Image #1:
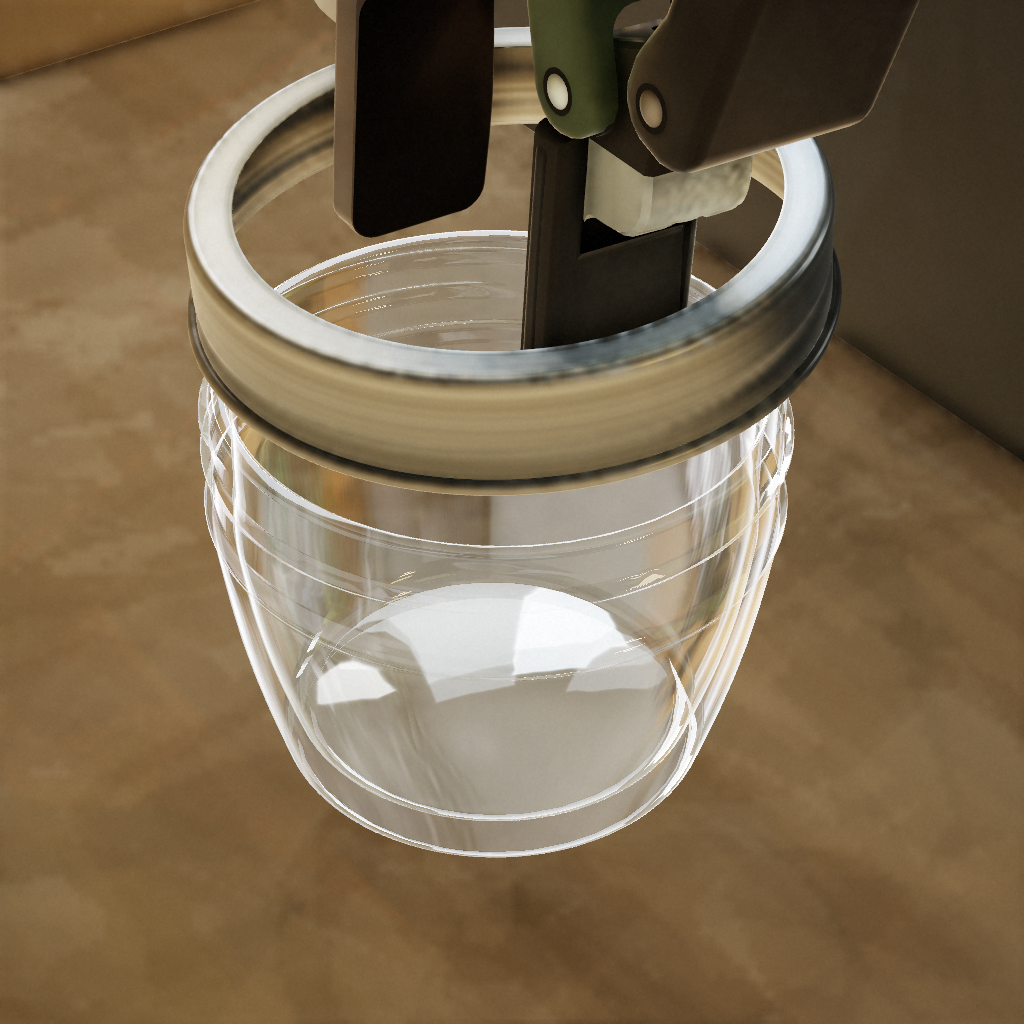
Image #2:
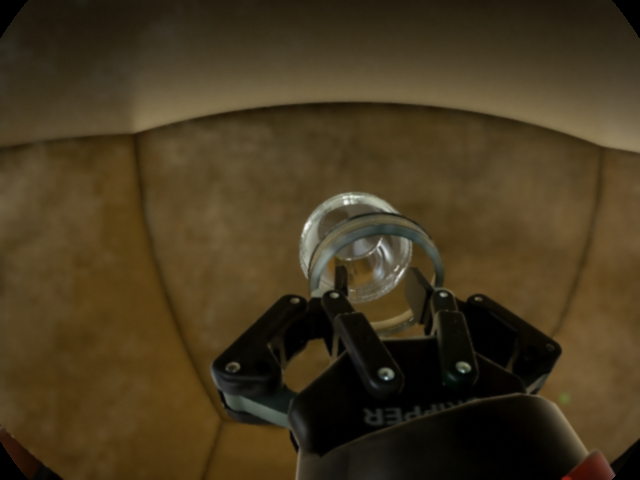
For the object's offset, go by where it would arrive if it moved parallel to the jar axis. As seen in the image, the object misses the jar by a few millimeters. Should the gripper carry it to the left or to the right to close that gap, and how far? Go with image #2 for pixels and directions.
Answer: To the left, 8.2 mm
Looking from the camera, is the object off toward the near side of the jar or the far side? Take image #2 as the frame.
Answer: Far side
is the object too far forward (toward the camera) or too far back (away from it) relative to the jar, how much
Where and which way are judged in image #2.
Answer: too far back, 7.2 mm
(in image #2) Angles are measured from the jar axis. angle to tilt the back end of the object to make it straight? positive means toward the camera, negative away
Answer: +4°
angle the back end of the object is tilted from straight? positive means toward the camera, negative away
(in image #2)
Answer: -4°
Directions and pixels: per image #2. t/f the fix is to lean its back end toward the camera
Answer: true
